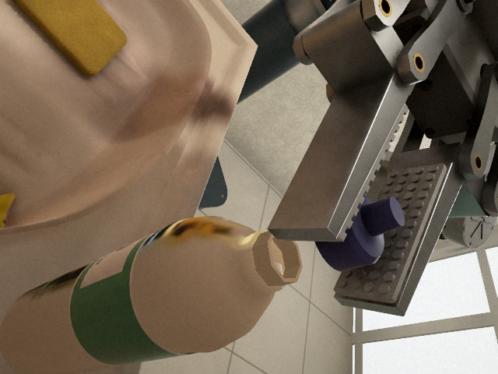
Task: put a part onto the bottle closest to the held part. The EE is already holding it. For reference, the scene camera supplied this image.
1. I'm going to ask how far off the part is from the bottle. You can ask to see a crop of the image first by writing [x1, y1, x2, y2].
[230, 140, 430, 340]
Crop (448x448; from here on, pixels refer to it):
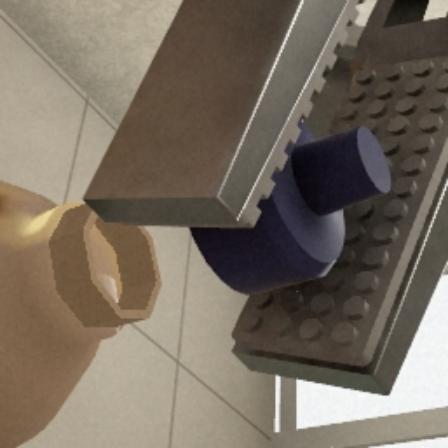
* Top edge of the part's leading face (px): (199, 125)
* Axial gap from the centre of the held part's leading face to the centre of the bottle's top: 19.5 mm
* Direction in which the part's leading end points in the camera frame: [-0.73, 0.35, 0.59]
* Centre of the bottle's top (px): (123, 257)
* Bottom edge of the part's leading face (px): (258, 293)
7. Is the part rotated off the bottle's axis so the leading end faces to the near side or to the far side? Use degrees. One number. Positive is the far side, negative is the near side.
0.8
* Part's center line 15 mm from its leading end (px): (324, 175)
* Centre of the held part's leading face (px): (228, 207)
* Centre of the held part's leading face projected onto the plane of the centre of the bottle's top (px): (120, 243)
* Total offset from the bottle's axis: 2.3 mm
